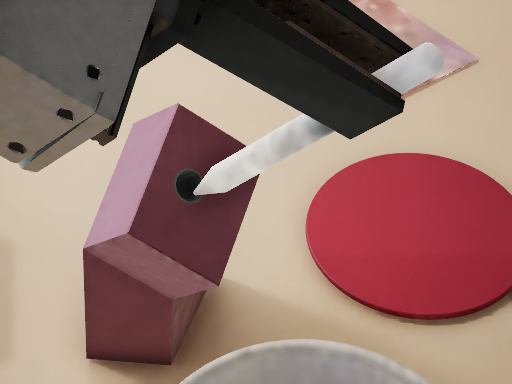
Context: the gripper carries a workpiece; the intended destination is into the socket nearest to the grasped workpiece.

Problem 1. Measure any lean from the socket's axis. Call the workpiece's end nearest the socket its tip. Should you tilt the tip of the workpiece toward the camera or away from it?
away
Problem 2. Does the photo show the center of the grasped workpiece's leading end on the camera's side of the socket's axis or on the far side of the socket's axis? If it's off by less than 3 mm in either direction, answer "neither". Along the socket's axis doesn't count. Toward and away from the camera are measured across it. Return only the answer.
neither
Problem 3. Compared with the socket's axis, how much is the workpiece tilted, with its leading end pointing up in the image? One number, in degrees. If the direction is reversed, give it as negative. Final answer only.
-6
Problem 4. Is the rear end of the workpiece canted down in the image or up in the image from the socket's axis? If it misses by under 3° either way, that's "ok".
up
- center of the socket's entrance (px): (189, 185)
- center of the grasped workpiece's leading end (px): (194, 193)
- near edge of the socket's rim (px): (177, 190)
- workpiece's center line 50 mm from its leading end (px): (276, 146)
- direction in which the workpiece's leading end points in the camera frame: [-0.57, 0.31, 0.76]
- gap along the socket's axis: 1 mm
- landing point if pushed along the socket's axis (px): (193, 193)
